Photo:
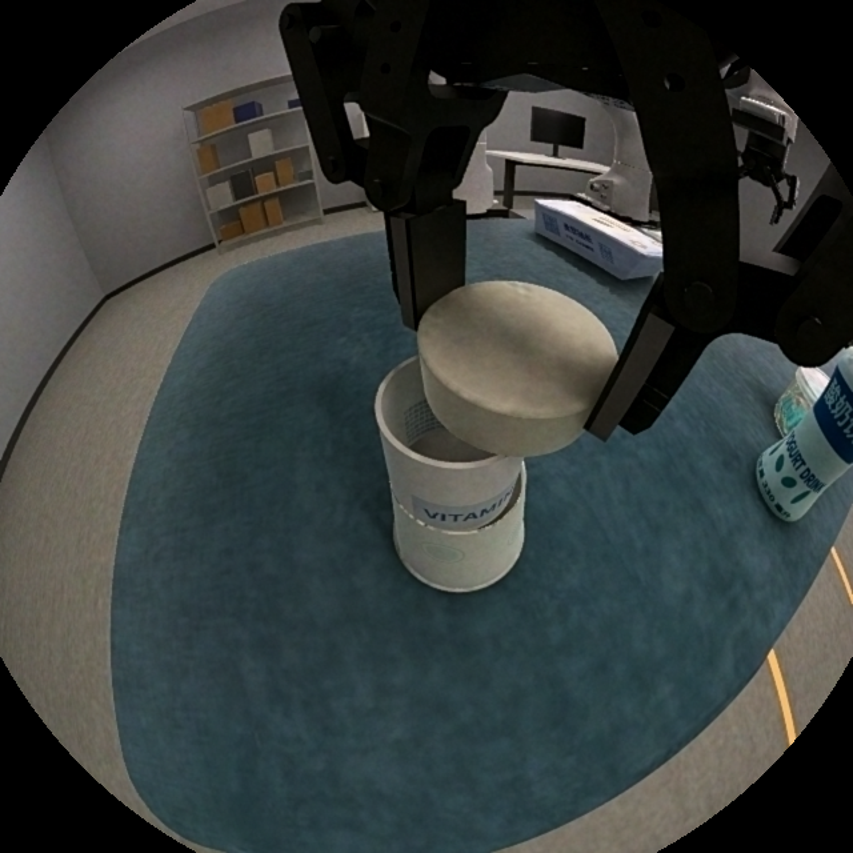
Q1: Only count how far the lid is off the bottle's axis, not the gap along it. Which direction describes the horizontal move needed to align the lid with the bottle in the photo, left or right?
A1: Left

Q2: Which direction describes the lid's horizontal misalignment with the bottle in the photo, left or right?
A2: Right

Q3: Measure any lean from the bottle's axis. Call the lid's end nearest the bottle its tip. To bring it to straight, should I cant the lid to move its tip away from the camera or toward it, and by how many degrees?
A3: Tip toward the camera, 4°

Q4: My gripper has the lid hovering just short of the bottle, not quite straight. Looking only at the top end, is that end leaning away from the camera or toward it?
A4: Toward the camera.

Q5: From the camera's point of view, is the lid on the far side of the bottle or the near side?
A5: The far side

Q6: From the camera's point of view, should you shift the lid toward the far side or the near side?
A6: The near side
